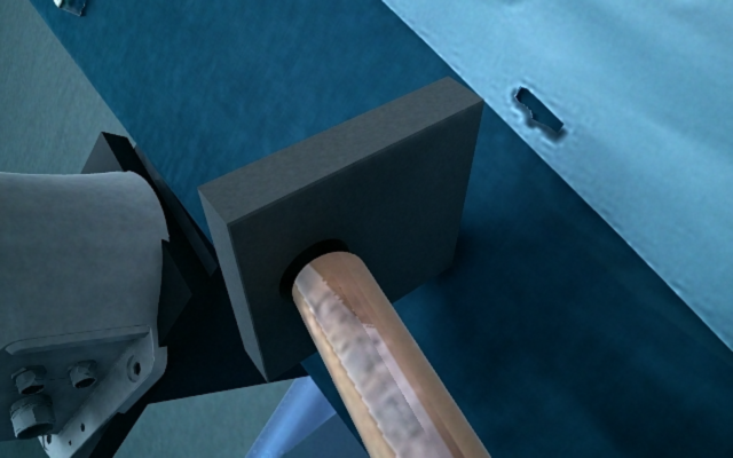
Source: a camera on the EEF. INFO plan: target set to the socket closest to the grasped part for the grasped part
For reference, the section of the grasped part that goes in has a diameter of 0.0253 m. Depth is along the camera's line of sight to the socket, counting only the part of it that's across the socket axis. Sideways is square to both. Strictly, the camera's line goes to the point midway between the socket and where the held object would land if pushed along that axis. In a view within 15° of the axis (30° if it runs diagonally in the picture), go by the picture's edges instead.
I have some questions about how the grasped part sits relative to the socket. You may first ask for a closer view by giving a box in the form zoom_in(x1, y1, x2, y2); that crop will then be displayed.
zoom_in(180, 108, 530, 458)
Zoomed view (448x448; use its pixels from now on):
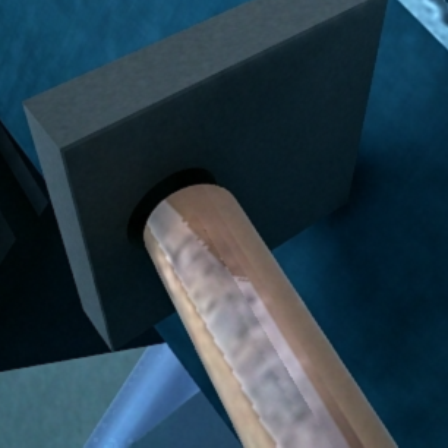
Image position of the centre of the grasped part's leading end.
(188, 217)
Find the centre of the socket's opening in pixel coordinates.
(173, 210)
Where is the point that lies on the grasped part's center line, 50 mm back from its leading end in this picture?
(280, 379)
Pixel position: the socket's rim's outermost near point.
(152, 187)
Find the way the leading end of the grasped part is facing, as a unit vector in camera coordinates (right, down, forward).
[-0.43, -0.61, 0.67]
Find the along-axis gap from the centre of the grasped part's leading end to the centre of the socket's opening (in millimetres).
3.5 mm
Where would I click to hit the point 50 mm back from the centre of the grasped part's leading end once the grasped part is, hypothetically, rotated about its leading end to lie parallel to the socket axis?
(318, 366)
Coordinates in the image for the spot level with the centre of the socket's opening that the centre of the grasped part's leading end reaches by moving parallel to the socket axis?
(180, 209)
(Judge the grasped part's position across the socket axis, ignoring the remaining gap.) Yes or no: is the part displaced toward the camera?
No
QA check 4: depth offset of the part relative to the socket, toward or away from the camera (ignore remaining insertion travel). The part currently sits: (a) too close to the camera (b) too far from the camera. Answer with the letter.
b
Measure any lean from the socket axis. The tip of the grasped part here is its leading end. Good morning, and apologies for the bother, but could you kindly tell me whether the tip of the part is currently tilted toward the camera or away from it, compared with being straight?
Away
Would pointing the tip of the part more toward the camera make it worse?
No
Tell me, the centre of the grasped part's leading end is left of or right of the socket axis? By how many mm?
right, 1.5 mm
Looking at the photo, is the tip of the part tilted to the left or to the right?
To the right.
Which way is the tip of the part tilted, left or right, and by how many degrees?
Right, 9 degrees
